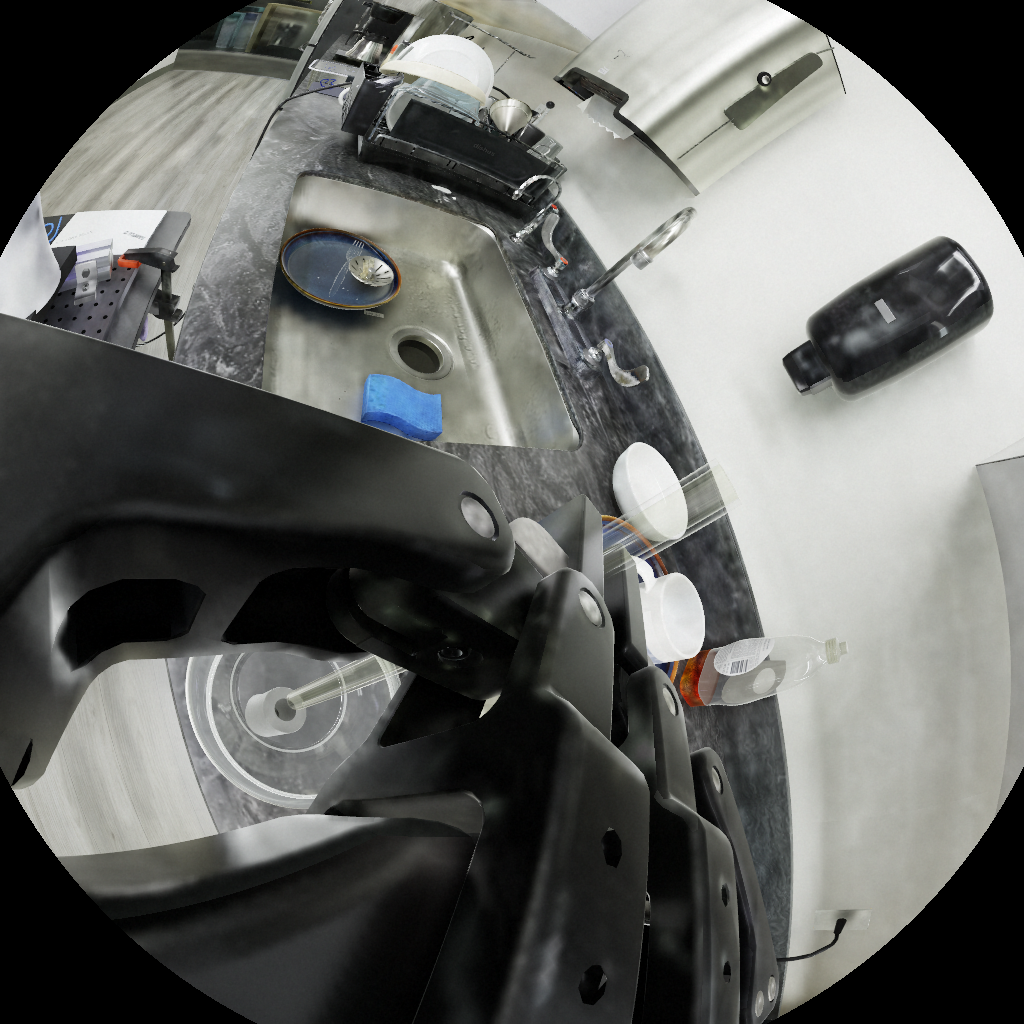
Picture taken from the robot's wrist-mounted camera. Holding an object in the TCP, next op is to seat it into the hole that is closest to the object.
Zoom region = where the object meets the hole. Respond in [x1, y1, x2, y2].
[260, 640, 360, 740]
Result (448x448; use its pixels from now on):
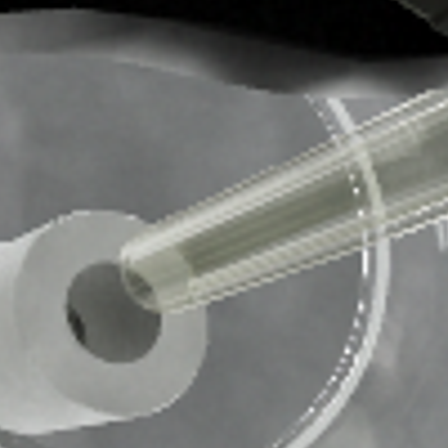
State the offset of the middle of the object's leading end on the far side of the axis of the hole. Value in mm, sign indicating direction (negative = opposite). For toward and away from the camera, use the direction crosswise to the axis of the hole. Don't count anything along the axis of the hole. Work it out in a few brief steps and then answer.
Leading end at (159, 271), hole at (113, 312)
Gap along the axis ≈ 1.2 mm
Pushed straight in, it lands at (155, 272)
Its miss has a component of 54.2 px to the far side
Scale that way ≈ 7.48 px/mm
Offset = 54.2 / 7.48 = 7.2 mm
Answer: 7.2
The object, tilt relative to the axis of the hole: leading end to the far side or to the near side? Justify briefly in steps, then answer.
If it were straight, the object would be seen about 23° from end-on
It's seen about 21° from end-on
Its back end leans 23 - 21 = 2° to the near side, so its leading end points to the far side
Answer: Far side
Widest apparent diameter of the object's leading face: 89 px
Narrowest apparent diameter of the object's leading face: 76 px
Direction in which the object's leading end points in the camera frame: [-0.73, 0.49, 0.47]
